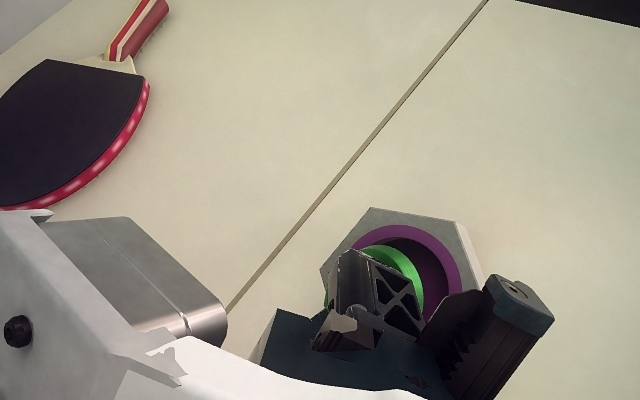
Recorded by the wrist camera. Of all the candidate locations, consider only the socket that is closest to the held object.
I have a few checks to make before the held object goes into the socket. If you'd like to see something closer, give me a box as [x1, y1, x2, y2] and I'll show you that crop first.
[280, 150, 530, 400]
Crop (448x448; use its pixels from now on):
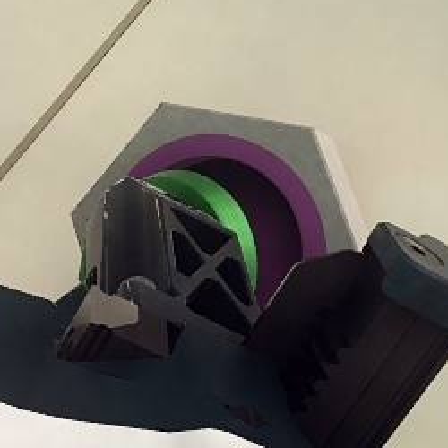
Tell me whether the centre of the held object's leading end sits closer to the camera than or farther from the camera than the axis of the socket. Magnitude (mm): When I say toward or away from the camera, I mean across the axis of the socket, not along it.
Farther, 5.2 mm
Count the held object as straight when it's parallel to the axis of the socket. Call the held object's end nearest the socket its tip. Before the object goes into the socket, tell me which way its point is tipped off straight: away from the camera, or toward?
Toward
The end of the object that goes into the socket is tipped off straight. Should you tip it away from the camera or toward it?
away
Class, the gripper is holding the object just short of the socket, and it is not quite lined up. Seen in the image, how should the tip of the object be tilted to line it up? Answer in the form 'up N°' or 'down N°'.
up 4°
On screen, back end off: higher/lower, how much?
Higher, 4°
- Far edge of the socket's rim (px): (124, 259)
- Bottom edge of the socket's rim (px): (225, 341)
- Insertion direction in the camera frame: [0.41, 0.13, 0.90]
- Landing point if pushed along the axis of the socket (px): (189, 260)
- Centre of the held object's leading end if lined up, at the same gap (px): (197, 248)
